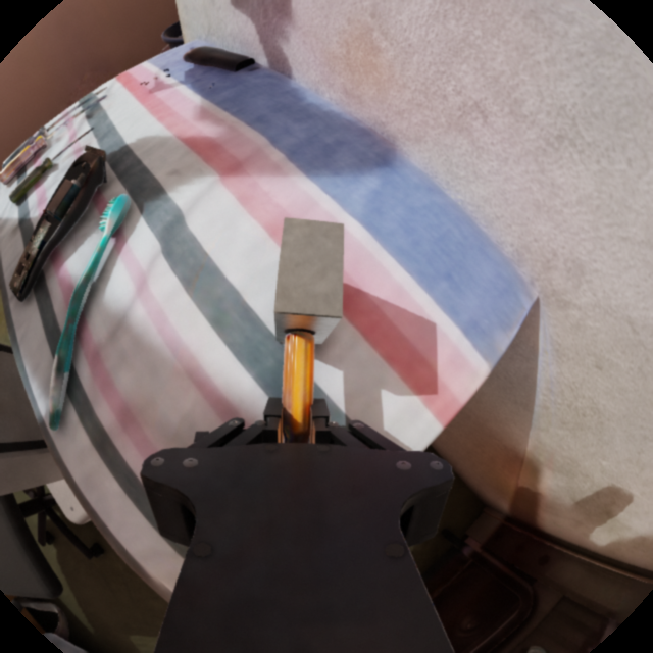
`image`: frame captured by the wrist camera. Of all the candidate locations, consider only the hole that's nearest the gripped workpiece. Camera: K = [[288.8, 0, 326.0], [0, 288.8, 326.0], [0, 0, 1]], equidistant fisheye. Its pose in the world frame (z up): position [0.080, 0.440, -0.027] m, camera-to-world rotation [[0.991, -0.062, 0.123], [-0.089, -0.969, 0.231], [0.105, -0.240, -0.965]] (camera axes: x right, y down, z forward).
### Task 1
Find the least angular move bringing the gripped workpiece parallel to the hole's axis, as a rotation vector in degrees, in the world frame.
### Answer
[4, 0, -1]
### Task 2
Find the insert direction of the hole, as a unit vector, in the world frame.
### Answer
[0.13, 0.99, 0.00]
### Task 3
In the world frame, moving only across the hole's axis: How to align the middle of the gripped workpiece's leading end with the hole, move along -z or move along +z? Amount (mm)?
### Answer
Hard to tell from this view: somewhere between 11 mm -z and 1 mm -z. A closer look or another angle would help.
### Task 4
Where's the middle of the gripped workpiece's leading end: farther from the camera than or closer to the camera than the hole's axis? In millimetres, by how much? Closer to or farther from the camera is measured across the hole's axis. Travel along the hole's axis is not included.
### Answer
Unclear from this view: probably between 11 mm closer and 1 mm closer. A closer look or another angle would help.
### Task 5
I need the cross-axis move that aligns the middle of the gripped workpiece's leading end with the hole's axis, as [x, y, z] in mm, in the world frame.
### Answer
[-0.1, 0.0, -2.8]
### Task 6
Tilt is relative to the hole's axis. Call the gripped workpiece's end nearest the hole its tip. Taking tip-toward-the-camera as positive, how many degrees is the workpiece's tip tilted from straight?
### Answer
-4 degrees
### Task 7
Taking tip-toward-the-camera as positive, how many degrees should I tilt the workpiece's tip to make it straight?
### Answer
4 degrees
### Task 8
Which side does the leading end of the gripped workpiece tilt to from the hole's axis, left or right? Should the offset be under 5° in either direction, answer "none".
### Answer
none
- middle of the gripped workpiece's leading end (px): [300, 332]
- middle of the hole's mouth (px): [299, 332]
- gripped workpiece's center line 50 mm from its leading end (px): [296, 437]
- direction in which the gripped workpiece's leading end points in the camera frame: [0.02, -0.95, 0.31]
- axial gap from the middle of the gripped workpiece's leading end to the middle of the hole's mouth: 1 mm
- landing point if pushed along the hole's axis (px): [300, 330]
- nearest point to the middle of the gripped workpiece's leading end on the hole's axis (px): [299, 333]
